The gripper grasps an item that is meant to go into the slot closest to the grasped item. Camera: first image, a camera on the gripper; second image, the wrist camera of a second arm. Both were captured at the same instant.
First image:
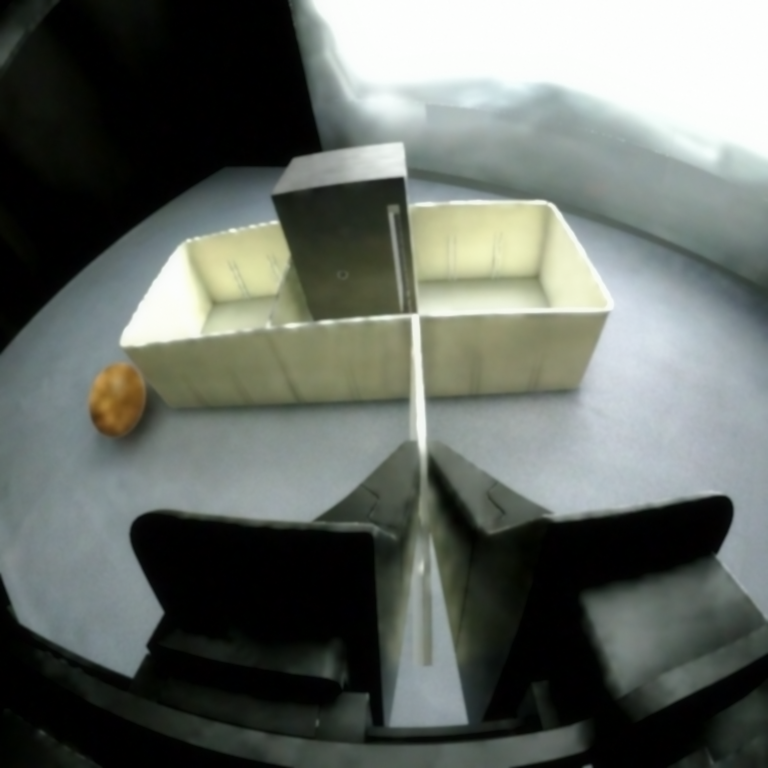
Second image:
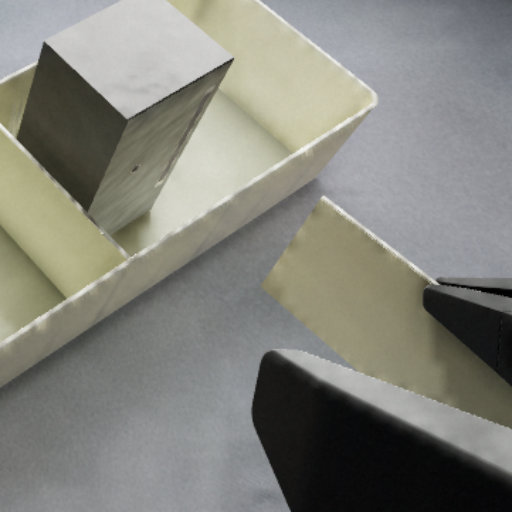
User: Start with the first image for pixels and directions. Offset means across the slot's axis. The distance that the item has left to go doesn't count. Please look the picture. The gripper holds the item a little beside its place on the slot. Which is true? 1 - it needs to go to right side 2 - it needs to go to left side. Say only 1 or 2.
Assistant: 2
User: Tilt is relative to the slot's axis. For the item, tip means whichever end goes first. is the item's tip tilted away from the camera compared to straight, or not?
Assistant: yes
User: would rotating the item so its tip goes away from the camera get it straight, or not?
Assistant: no
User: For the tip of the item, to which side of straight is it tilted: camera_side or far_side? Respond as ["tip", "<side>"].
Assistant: ["tip", "far_side"]
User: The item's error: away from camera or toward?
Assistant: Away from the camera.
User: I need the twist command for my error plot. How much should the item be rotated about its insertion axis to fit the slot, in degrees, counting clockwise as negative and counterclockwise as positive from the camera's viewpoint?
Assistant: 5°
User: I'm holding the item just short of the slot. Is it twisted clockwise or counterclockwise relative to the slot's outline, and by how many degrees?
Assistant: Clockwise, 5 degrees.
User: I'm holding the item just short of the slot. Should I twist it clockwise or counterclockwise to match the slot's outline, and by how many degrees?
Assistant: Counterclockwise, 5 degrees.
